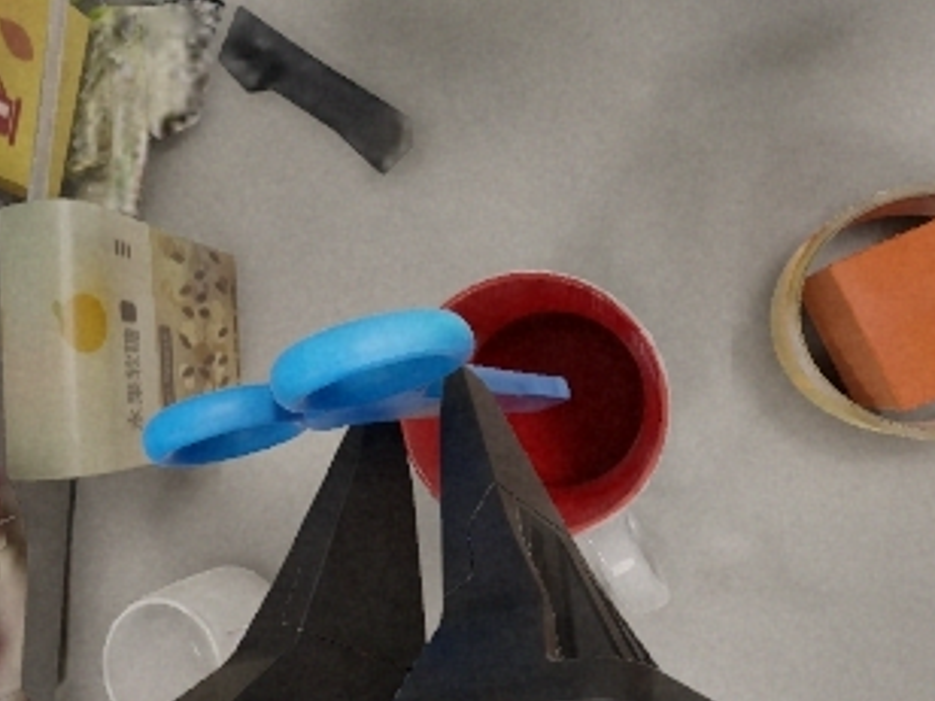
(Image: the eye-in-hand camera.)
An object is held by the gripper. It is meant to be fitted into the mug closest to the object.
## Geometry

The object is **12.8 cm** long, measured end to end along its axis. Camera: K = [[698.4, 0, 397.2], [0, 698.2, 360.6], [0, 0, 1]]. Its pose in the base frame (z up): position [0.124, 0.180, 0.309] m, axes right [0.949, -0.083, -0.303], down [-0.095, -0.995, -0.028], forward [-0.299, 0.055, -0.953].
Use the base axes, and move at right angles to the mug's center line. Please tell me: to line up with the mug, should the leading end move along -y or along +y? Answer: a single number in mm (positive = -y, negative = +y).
2.6
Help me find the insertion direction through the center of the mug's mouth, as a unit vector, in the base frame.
[0.00, 0.00, -1.00]
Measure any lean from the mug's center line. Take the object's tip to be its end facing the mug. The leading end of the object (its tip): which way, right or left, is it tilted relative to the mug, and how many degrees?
Right, 17°
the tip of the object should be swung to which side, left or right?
left
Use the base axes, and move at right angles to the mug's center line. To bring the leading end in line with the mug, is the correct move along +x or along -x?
-x
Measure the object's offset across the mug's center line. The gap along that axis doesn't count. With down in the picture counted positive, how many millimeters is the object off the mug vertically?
-3.3 mm
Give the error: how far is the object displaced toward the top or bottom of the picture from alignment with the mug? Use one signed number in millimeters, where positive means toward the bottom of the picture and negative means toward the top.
-3.3 mm
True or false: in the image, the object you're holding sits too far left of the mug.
False
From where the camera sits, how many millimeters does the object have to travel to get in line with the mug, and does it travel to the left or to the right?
8.5 mm, to the left
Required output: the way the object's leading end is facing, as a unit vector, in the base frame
[0.30, -0.05, -0.95]
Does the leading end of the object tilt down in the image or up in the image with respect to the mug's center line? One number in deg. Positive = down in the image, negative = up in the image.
1
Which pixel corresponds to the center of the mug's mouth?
[525, 405]
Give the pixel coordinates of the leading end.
[554, 395]
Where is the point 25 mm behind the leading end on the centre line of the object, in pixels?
[517, 394]
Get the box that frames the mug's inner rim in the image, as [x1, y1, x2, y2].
[403, 280, 660, 533]
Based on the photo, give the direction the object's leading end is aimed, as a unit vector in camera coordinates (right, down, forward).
[0.57, 0.05, 0.82]
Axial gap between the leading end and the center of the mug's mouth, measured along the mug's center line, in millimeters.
Hard to tell when looking along the axis: probably 0 to 4 mm. A side view would help.
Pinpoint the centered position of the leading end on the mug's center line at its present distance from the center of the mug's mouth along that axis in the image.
[525, 405]
